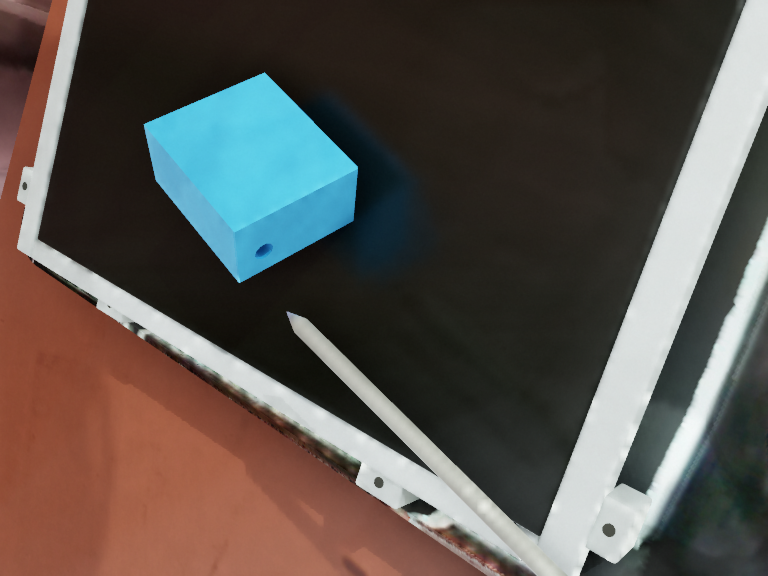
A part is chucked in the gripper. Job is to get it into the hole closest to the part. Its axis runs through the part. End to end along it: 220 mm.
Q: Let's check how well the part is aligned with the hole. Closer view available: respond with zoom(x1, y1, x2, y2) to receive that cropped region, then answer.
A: zoom(160, 210, 350, 400)
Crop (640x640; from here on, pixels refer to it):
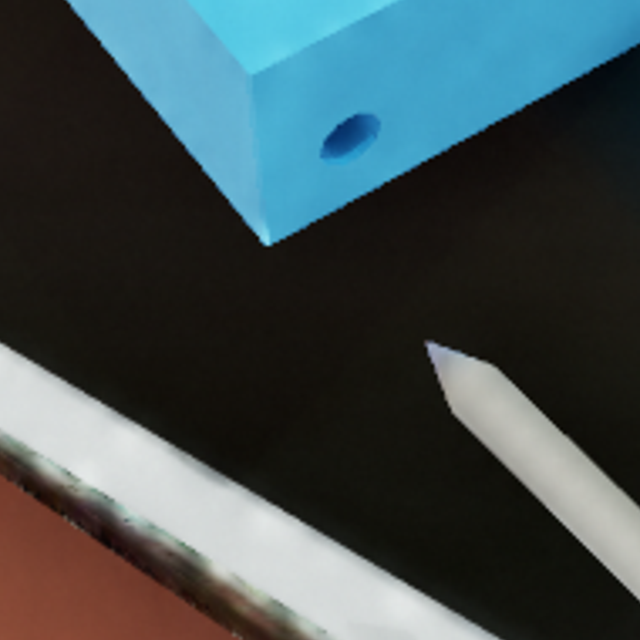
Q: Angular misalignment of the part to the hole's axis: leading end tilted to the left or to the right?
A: Left
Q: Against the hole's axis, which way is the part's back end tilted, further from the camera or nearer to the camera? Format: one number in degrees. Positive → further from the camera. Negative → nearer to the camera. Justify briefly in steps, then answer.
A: If it were straight, the part would be seen about 63° from end-on
It's seen about 64° from end-on
Its back end leans 64 - 63 = 1° further from the camera, so its leading end points nearer to the camera
So: 1
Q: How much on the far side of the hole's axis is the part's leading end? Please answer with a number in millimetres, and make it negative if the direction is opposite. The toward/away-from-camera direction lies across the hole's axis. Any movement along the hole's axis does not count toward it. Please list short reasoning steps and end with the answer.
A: Leading end at x=424, y=340, hole at x=350, y=139
Gap along the axis ≈ 20.4 mm
Pushed straight in, it lands at x=277, y=162
Its miss has a component of 28.1 px nearer to the camera
Scale that way ≈ 6.62 px/mm
Offset = 28.1 / 6.62 = 4.2 mm
So: -4.2
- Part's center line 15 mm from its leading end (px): x=553, y=469
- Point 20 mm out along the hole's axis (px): x=493, y=308
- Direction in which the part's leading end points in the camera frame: [-0.69, -0.63, 0.37]
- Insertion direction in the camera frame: [-0.62, -0.67, 0.40]
